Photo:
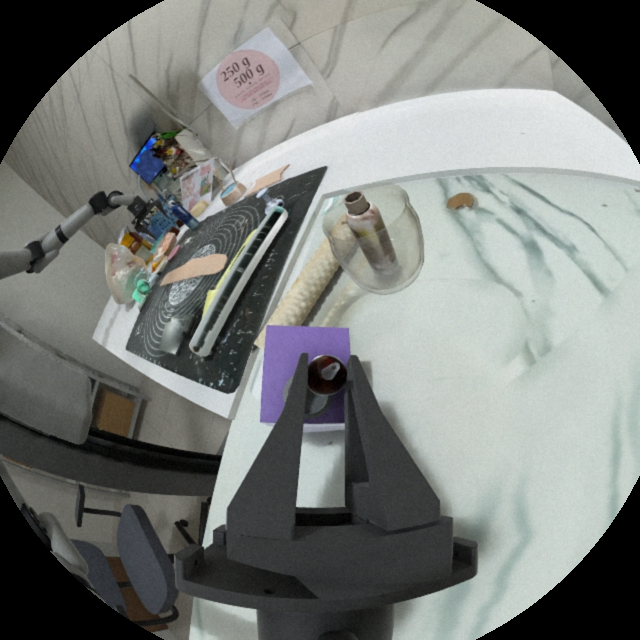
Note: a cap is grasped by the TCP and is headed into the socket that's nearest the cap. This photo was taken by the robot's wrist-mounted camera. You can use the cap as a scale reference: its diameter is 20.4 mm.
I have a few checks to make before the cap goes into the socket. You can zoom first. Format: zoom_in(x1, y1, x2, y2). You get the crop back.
zoom_in(240, 300, 380, 440)
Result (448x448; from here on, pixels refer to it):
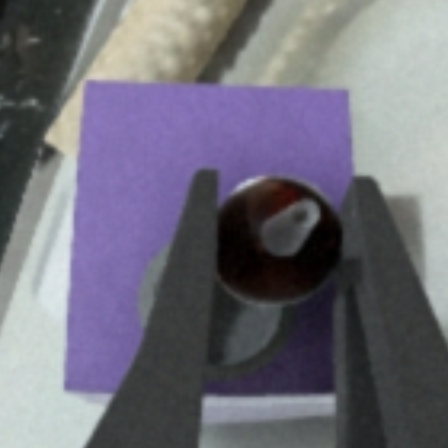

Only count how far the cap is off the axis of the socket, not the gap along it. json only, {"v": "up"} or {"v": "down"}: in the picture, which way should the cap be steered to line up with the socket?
{"v": "down"}

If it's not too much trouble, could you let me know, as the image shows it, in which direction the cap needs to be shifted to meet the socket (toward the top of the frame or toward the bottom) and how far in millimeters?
Toward the bottom of the frame, 9 mm

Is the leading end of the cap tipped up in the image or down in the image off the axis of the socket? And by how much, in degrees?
9° up

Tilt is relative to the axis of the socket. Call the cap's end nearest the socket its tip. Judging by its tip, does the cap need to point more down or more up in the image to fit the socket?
down
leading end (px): (268, 248)
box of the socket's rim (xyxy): [153, 241, 281, 365]
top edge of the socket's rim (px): (218, 240)
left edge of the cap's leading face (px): (208, 246)
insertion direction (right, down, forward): [-0.10, 0.46, 0.88]
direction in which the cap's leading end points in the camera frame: [-0.09, 0.33, 0.94]
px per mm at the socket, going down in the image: 5.6
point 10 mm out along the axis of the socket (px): (220, 291)

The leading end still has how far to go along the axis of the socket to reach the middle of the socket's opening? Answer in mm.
Unclear when looking along the axis: probably 0 to 11 mm. A look from the side would help.
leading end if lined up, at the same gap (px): (219, 296)
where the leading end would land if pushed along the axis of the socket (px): (264, 256)
